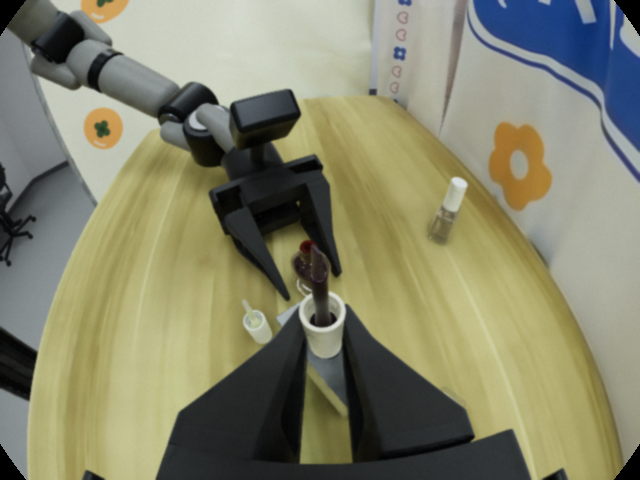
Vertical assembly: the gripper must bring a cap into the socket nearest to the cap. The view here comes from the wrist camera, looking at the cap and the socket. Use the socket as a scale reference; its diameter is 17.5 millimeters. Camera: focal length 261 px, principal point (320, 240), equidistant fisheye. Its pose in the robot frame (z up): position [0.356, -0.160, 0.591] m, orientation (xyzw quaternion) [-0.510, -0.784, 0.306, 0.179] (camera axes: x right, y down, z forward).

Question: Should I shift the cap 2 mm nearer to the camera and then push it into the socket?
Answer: Not yet. That move goes the wrong way. Move the cap 2 mm further from the camera. Then guide it straight in.
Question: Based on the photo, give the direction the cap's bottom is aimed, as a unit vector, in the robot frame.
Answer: [-0.03, 0.01, -1.00]
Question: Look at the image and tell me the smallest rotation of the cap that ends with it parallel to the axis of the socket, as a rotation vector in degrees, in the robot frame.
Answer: [0, -2, 0]
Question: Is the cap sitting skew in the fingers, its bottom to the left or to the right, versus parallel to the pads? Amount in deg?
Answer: right, 1 degree
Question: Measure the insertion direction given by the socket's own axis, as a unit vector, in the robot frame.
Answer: [0.00, 0.00, -1.00]
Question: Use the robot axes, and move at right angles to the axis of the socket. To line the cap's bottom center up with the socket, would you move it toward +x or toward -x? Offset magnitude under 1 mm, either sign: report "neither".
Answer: -x
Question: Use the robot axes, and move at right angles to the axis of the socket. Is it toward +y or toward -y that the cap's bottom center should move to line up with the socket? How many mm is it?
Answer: 0 mm
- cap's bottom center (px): (325, 343)
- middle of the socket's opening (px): (326, 343)
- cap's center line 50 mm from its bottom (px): (320, 298)
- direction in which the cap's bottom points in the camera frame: [0.05, 0.64, 0.76]
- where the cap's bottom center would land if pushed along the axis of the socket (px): (325, 347)
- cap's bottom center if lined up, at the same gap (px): (326, 340)
